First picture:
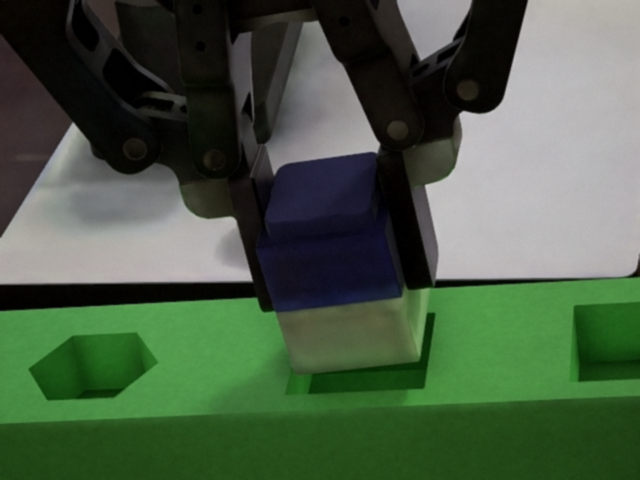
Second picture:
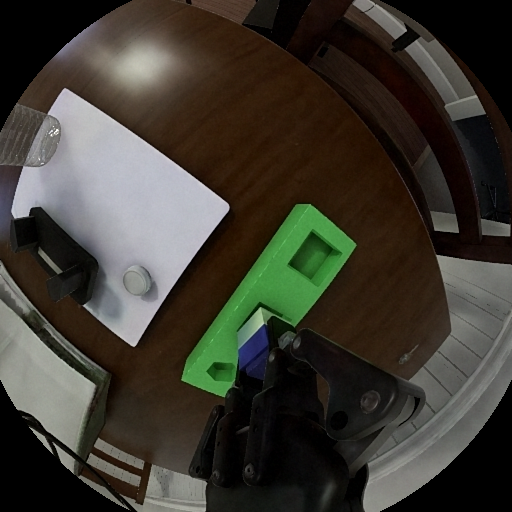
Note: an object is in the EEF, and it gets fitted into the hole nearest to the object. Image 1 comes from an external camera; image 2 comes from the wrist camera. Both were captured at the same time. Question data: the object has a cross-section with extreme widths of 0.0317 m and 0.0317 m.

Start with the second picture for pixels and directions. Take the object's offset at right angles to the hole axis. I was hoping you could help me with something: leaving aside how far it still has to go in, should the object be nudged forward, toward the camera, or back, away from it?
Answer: back
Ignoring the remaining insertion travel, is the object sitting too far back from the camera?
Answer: No.
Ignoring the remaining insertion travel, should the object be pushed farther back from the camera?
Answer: Yes.
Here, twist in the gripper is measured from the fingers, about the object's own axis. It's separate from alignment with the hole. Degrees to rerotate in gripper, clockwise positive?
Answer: -2°
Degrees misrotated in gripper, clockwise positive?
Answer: +2°
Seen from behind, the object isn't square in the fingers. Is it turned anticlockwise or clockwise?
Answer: clockwise
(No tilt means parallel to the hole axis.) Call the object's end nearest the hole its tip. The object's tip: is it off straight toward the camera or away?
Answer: Toward, by 7°.
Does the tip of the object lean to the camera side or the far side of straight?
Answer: It leans to the camera side, by 7°.
